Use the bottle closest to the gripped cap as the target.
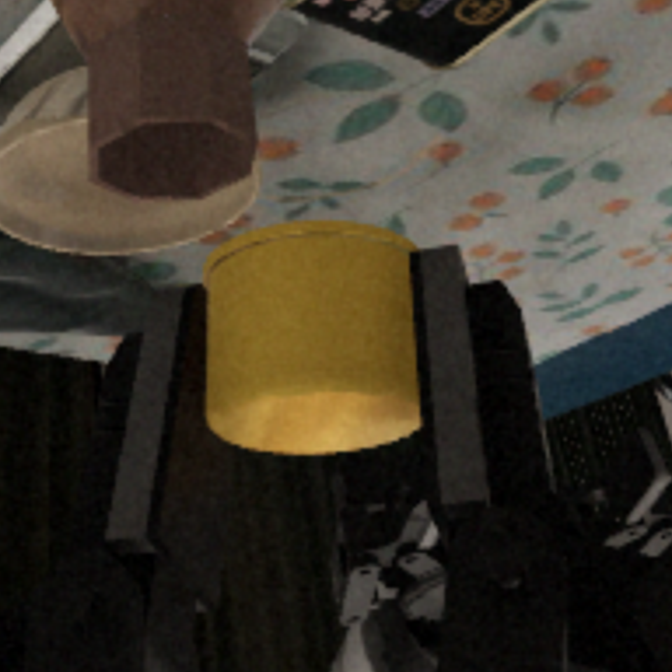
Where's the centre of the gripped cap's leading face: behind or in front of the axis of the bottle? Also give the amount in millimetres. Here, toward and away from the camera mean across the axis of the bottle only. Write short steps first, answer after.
Leading end at (313, 269), bottle at (173, 162)
Gap along the axis ≈ 18.3 mm
Pushed straight on, it lands at (298, 161)
Its miss has a component of 13.7 px away from the viewer
Scale that way ≈ 3.26 px/mm
Offset = 13.7 / 3.26 = 4.2 mm
So: 4.2 mm behind
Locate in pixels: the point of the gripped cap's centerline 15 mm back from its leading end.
(317, 371)
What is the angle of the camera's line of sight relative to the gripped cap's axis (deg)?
66
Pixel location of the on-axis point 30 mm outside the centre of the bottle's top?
(185, 354)
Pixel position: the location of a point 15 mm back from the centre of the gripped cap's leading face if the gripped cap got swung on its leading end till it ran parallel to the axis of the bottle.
(328, 370)
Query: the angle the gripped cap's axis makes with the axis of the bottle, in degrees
6
